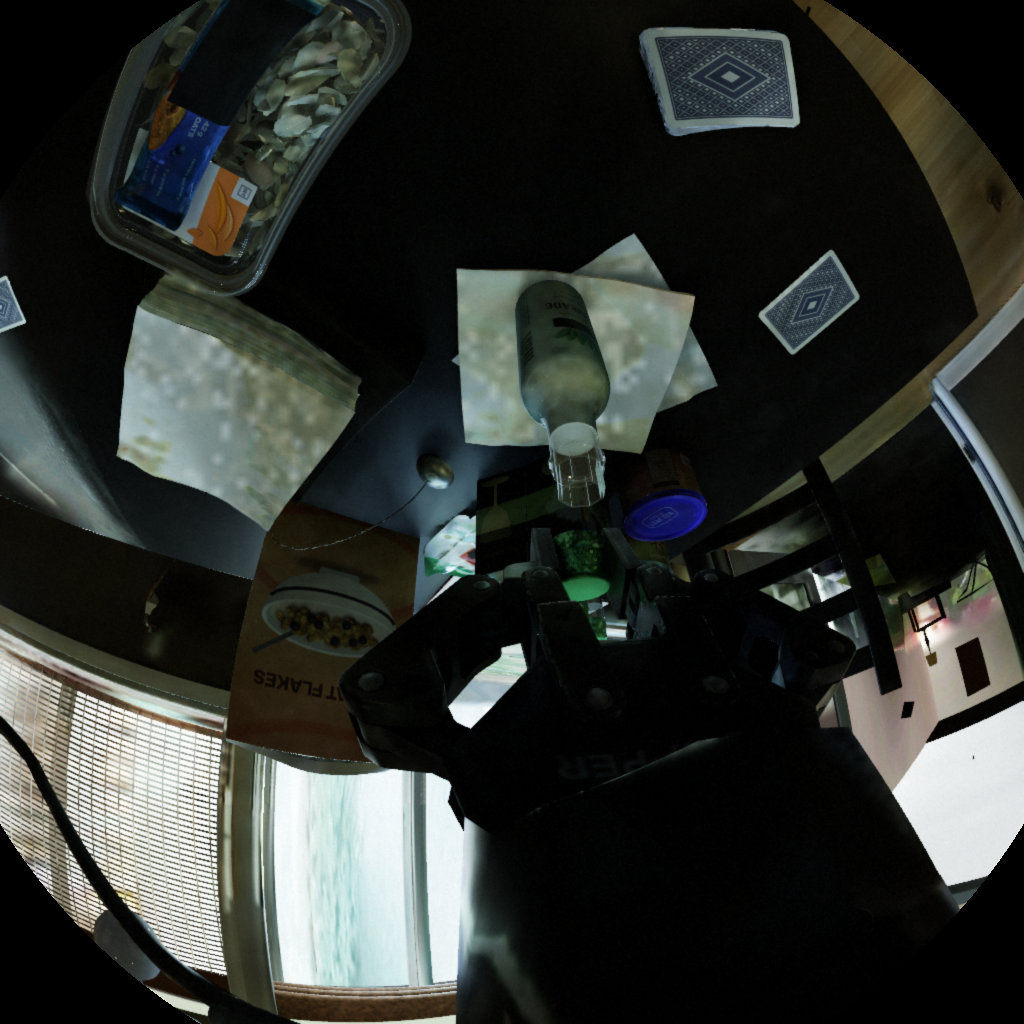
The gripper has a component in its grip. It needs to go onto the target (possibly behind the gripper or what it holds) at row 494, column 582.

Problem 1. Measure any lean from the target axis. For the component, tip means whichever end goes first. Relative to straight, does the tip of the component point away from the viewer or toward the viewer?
away
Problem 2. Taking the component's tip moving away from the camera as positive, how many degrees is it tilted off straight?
1.9°
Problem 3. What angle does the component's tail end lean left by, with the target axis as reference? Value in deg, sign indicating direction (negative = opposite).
-1.8
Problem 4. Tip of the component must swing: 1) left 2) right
2
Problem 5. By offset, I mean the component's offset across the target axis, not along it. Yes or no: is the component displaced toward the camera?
No
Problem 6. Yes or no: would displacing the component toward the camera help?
Yes
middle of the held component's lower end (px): (575, 546)
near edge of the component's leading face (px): (573, 529)
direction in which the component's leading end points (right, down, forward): [-0.04, -0.81, 0.58]
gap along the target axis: 20.8 mm
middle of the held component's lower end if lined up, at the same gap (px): (588, 536)
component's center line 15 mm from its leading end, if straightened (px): (579, 579)
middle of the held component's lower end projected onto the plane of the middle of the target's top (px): (570, 504)
